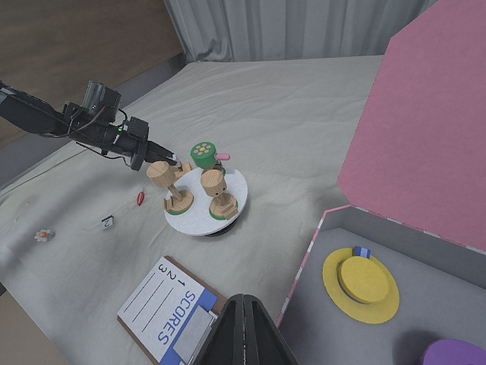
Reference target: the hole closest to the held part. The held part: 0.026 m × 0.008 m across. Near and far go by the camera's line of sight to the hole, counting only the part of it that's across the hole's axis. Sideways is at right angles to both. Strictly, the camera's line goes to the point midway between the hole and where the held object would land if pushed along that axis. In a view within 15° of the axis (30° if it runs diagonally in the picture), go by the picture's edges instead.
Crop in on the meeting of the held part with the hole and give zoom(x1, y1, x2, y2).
zoom(120, 120, 220, 220)
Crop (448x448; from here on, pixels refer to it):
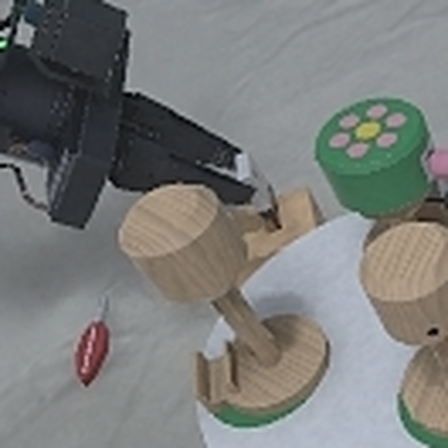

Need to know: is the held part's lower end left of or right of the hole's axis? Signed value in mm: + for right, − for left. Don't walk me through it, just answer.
2

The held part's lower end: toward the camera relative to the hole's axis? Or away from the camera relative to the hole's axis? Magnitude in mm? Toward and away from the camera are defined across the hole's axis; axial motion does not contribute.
Unclear from this view: probably between 8 mm toward and 7 mm away. A closer look or another angle would help.

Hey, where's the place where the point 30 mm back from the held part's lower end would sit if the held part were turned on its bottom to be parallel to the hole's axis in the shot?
[249, 171]

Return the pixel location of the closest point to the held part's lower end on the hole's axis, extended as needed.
[268, 211]

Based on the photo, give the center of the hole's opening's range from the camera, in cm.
52.6 cm

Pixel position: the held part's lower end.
[270, 207]

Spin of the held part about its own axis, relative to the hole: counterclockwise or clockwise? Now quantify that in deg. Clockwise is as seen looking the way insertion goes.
Can't tell exactly from this view: probably between 26° clockwise and 5° counterclockwise. A closer look or another angle would help.

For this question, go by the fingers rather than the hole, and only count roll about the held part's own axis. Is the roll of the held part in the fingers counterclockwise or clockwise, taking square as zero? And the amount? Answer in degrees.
Can't tell exactly from this view: somewhere between 6° clockwise and 26° counterclockwise. I'd look again from closer, or from another side.

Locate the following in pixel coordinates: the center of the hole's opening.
[272, 217]
